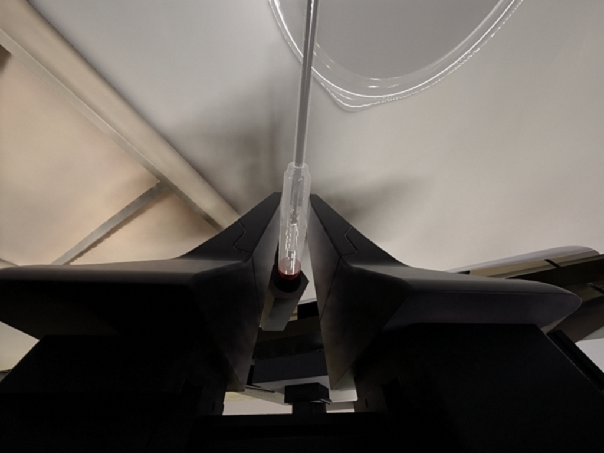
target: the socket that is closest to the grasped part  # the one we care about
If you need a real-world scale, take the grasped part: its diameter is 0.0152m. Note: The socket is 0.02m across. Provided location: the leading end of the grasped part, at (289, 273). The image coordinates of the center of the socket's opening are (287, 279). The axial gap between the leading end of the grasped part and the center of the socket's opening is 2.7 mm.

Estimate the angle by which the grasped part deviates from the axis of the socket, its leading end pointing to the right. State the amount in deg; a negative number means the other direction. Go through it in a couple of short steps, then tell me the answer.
Leading end at (289, 273)
50 mm back along its center line: (293, 216)
If it were straight, that would be at (310, 219)
The difference has a component of 15.8 px to the left
At about 1.88 px/mm, that's 15.8 / 1.88 = 8.4 mm
Its tail end leans asin(8.4 / 50) = 10° that way, so its leading end points to the right
Answer: 10
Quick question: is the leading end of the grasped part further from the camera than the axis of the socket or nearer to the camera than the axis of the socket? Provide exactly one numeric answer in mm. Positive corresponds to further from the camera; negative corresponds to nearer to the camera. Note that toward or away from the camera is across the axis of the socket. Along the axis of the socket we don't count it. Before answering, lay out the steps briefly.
Leading end at (289, 273), socket at (287, 279)
Gap along the axis ≈ 2.7 mm
Pushed straight in, it lands at (288, 275)
Its miss has a component of 4.1 px further from the camera
Scale that way ≈ 1.2 px/mm
Offset = 4.1 / 1.2 = 3.4 mm
Answer: 3.4
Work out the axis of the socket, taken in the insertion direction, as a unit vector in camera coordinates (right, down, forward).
[-0.27, 0.73, 0.63]
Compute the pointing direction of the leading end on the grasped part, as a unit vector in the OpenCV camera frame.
[-0.10, 0.76, 0.65]
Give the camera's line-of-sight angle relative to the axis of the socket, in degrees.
35
